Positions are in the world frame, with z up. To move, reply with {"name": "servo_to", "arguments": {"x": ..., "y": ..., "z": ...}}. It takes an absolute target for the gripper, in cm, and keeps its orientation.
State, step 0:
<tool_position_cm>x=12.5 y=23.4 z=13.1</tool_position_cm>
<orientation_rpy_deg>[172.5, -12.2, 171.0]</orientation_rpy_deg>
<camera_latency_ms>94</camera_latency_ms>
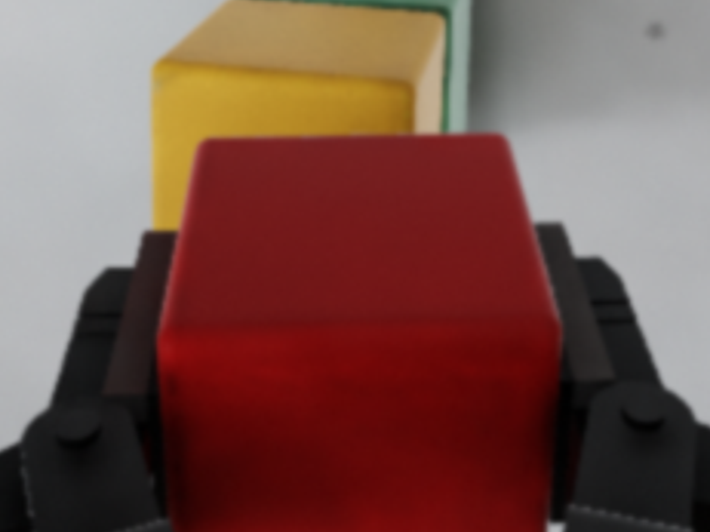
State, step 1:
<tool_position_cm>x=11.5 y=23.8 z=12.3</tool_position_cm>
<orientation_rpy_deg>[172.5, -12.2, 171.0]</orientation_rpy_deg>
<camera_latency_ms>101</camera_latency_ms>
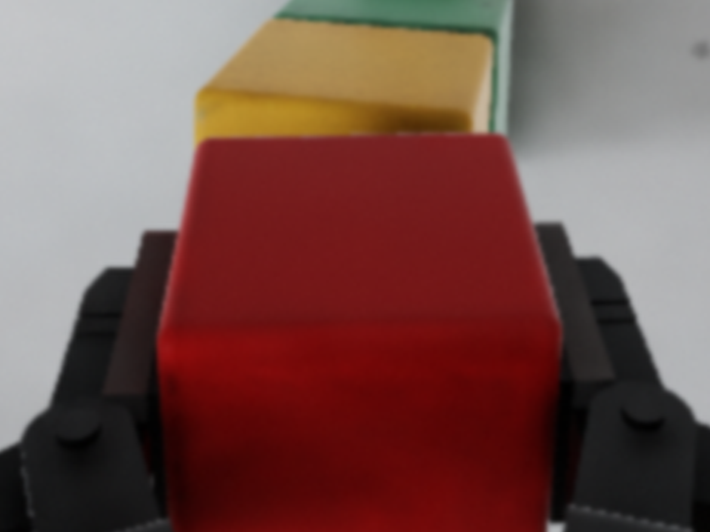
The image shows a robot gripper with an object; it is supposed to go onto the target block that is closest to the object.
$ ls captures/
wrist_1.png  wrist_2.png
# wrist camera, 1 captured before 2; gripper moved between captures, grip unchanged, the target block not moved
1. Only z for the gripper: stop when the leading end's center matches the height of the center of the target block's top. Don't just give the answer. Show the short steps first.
Now at x=11.5 y=23.8 z=12.3
Move by x=0.0 y=0.0 z=-1.5
x: 11.5 + 0.0 = 11.5
y: 23.8 + 0.0 = 23.8
z: 12.3 - 1.5 = 10.8
Final answer: {"name": "servo_to", "arguments": {"x": 11.5, "y": 23.8, "z": 10.8}}
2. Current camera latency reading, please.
101 ms
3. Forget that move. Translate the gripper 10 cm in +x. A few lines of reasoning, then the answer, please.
Now at x=11.5 y=23.8 z=12.3
Move by x=10.0 y=0.0 z=0.0
x: 11.5 + 10.0 = 21.5
y: 23.8 + 0.0 = 23.8
z: 12.3 + 0.0 = 12.3
Final answer: {"name": "servo_to", "arguments": {"x": 21.5, "y": 23.8, "z": 12.3}}
